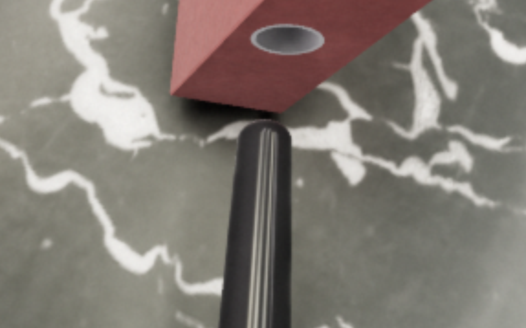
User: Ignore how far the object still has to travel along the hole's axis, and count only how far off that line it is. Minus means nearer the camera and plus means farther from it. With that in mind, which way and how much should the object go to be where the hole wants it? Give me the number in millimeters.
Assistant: -2 mm
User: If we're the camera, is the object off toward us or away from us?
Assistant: away from us
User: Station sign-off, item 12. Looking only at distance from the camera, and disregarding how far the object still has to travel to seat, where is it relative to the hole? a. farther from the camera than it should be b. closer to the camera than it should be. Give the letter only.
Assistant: a
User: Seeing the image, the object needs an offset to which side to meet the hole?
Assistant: The right
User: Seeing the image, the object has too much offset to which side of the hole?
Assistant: The left
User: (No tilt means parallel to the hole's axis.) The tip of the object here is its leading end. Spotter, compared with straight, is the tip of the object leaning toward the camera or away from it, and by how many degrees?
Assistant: Away from the camera, 7°
